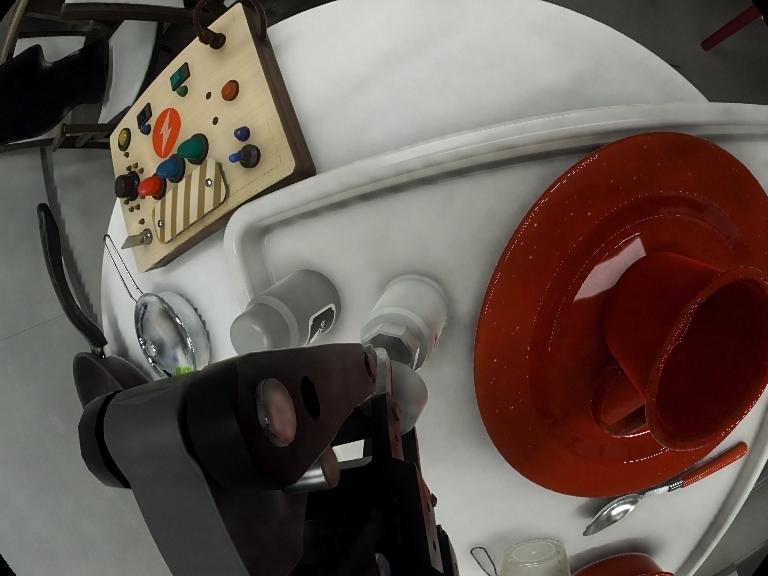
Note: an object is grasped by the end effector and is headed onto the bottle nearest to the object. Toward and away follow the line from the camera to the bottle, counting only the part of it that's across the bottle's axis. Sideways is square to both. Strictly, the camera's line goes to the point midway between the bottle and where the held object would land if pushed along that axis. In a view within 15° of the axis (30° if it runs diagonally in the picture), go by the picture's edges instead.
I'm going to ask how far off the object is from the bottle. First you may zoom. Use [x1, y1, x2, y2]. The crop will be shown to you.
[310, 300, 470, 460]
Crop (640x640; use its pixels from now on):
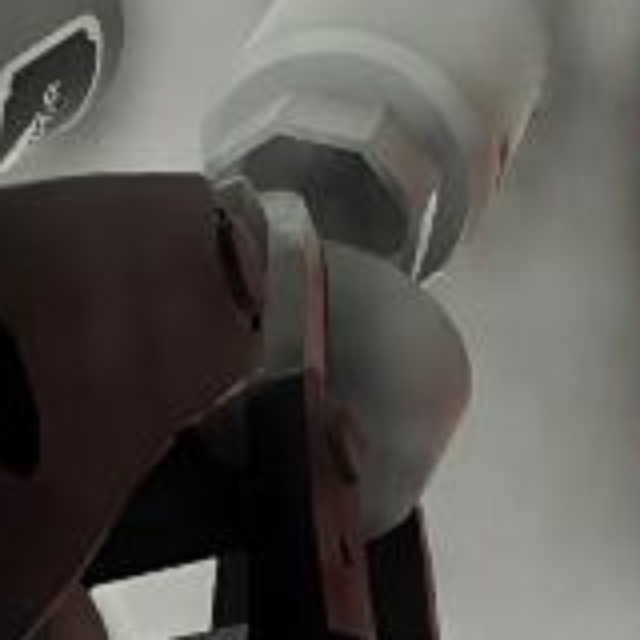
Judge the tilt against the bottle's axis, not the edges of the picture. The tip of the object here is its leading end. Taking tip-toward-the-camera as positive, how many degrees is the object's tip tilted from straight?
6 degrees
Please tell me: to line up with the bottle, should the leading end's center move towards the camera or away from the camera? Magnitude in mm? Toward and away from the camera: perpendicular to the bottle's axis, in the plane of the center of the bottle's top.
8.0 mm towards
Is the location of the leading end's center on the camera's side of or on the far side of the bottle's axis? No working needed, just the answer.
far side
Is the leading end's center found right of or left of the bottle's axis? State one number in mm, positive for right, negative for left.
7.9
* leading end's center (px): (320, 364)
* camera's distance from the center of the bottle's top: 14.1 cm
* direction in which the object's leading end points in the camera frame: [0.30, -0.35, 0.89]
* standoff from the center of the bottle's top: 9.6 mm
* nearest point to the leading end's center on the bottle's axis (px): (281, 273)
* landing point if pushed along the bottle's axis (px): (342, 318)
